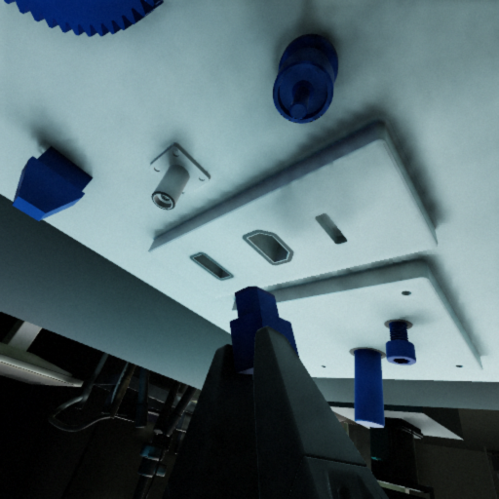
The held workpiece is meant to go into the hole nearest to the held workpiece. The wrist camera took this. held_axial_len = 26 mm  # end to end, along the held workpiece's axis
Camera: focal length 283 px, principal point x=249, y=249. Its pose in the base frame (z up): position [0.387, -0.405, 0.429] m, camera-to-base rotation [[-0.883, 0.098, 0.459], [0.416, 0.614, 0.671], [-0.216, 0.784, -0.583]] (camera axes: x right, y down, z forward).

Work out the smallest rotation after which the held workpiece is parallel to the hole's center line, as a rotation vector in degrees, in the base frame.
[12, 18, 0]

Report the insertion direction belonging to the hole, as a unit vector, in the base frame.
[0.00, 0.00, -1.00]

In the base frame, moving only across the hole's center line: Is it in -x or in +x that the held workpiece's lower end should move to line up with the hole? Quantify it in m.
0.000 m

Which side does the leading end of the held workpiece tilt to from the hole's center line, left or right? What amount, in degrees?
Left, 21°

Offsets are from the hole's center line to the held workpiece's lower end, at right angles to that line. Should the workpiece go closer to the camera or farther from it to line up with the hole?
Farther

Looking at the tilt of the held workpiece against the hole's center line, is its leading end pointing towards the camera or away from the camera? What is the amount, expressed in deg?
Towards, 1°

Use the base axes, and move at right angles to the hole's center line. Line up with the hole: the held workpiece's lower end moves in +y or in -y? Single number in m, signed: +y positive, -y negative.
0.002

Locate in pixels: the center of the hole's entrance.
x=270, y=247

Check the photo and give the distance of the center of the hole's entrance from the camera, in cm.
11.9 cm

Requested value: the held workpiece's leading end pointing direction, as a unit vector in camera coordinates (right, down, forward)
[-0.15, -0.82, 0.55]

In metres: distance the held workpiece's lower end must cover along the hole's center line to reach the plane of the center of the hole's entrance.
0.023 m

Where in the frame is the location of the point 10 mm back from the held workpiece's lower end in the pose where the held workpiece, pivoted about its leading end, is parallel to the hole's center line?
x=250, y=320

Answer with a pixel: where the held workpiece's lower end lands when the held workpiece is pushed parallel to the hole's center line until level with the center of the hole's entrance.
x=268, y=245

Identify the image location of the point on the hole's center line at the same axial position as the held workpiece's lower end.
x=259, y=297
